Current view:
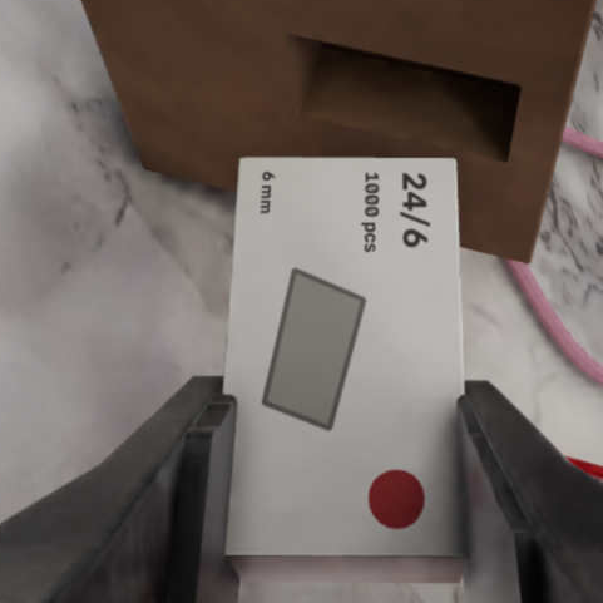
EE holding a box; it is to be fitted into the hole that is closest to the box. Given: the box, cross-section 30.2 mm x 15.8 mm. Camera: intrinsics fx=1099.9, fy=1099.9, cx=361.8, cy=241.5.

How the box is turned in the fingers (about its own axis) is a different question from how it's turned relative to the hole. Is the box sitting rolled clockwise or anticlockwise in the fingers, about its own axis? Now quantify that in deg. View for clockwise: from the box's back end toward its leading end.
Clockwise, 1 degree

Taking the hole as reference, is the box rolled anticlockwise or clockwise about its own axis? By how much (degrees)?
Clockwise, 1 degree

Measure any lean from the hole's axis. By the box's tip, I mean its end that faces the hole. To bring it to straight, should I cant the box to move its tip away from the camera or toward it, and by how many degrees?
Tip toward the camera, 3°

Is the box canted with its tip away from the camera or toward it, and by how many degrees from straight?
Tip away from the camera, 3°

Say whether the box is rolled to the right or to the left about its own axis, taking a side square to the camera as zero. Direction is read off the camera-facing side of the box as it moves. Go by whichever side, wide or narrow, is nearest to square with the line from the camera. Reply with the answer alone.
Left

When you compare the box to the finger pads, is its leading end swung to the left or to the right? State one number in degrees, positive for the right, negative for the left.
+1

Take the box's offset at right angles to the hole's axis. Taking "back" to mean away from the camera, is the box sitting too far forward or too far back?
too far back

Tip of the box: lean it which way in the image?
Right

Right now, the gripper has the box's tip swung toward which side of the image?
Left
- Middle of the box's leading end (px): (348, 185)
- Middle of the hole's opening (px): (400, 100)
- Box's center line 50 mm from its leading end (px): (342, 532)
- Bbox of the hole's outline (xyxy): [285, 33, 521, 162]
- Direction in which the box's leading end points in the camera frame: [0.01, -0.88, 0.47]
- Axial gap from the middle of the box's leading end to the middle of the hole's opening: 15.1 mm
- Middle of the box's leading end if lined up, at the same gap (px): (372, 184)
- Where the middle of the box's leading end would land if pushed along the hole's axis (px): (377, 103)
